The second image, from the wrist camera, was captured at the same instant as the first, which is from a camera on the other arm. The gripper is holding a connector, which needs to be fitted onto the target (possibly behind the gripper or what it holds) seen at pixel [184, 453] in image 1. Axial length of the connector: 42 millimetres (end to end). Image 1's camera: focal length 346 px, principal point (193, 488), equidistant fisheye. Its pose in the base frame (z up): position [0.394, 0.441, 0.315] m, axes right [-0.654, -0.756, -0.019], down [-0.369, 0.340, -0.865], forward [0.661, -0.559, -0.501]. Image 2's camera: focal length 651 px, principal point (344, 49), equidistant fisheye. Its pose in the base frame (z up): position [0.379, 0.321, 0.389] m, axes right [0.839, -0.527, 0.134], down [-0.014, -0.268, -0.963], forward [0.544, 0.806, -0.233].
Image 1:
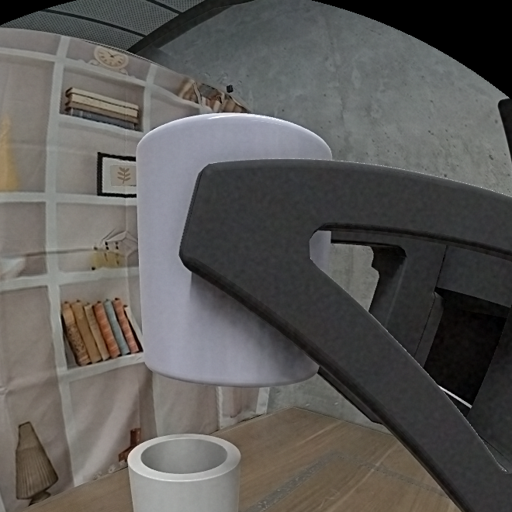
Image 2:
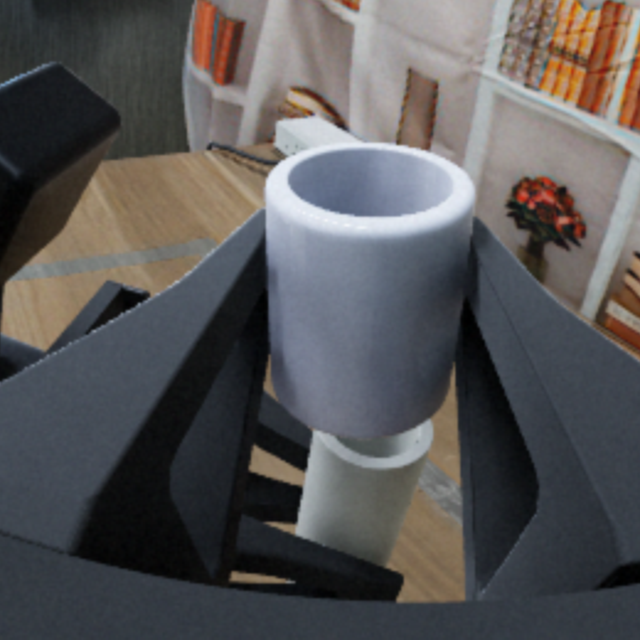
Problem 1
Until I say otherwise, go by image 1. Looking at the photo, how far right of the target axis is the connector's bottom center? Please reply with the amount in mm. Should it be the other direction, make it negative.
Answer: +10
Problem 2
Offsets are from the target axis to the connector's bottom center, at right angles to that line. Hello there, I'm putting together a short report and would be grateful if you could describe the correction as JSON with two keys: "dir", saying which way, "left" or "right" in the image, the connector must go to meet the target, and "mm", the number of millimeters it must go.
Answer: {"dir": "left", "mm": 10}
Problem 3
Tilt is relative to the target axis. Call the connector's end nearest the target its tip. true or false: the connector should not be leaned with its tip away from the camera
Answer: true
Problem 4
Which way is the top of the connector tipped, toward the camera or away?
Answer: toward
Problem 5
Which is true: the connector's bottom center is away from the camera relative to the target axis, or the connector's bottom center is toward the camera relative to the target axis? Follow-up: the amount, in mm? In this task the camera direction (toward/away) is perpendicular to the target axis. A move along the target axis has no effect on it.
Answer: Toward, 5 mm
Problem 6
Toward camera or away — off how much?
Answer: 5 mm toward the camera.
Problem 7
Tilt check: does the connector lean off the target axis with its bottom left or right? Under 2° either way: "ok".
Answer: ok
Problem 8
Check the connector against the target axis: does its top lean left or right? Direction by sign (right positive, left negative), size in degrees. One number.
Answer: +1
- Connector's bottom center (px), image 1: (231, 361)
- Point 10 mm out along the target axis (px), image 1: (182, 411)
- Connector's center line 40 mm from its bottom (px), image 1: (234, 156)
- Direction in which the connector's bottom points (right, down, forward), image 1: [0.01, 0.81, 0.59]
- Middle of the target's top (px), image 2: (375, 424)
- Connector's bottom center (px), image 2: (360, 378)
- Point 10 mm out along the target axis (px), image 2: (383, 393)
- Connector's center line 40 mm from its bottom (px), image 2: (370, 190)
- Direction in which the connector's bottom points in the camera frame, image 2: [-0.03, 0.97, 0.23]
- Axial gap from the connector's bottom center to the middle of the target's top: 22 mm
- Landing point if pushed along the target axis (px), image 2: (344, 451)
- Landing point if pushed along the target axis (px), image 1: (229, 462)
